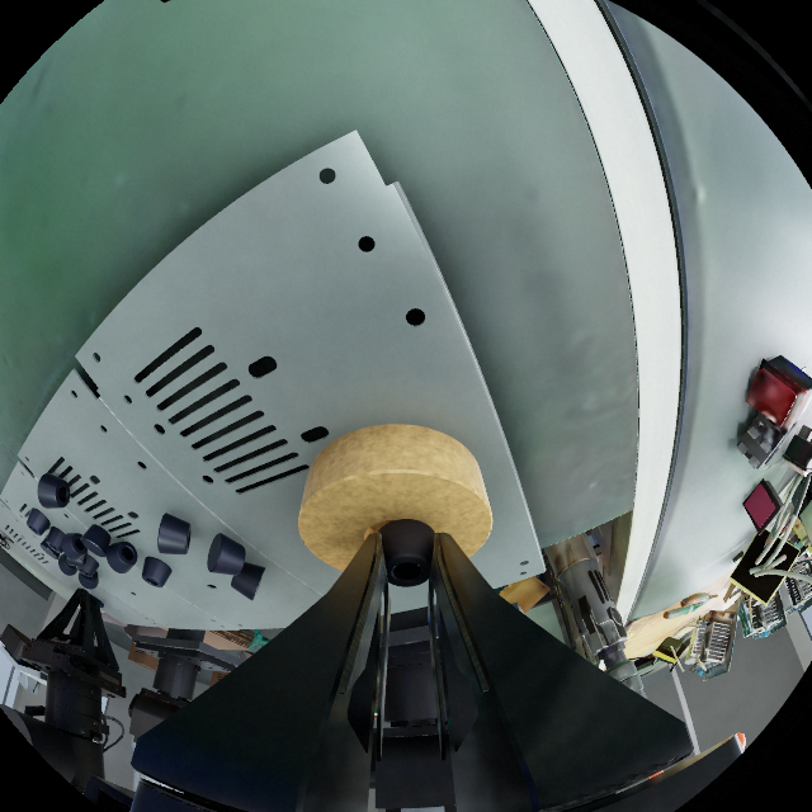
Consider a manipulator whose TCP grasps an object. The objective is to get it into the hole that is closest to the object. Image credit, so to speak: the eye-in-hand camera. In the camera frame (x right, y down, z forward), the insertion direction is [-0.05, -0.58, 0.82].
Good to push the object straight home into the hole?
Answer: Not yet. Swing the object's tail end 13 degrees to the far side, pivoting on its leading end. Move the object 2.9 mm left and 3.0 mm to the far side. Then guide it straight in.
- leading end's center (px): [405, 540]
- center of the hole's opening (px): [395, 538]
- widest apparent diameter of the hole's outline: 64 px
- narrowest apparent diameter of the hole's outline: 34 px
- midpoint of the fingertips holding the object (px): [406, 551]
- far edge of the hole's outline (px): [396, 553]
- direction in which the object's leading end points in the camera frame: [-0.03, -0.38, 0.92]
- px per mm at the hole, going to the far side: 1.7
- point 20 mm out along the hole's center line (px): [398, 596]
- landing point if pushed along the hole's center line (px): [405, 532]
